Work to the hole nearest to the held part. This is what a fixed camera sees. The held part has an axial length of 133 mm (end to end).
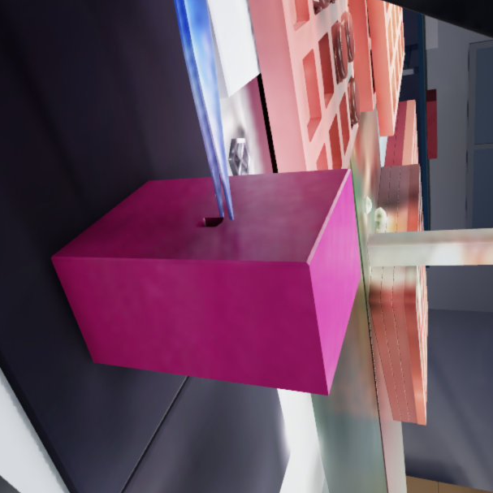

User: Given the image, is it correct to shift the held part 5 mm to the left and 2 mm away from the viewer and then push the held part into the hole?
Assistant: No. Swing the held part's back end 3 deg to the left and 11 deg away from the viewer, pivoting on its leading end. Then make that move, and push it straight in.
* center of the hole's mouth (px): [210, 222]
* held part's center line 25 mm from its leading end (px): [214, 137]
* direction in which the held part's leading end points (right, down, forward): [0.14, 0.80, 0.59]
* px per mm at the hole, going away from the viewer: 1.4
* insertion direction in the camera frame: [0.21, 0.88, 0.42]
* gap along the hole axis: 1 mm
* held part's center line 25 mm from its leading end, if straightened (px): [208, 132]
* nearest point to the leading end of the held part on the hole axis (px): [209, 218]
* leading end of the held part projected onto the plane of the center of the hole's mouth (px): [227, 221]
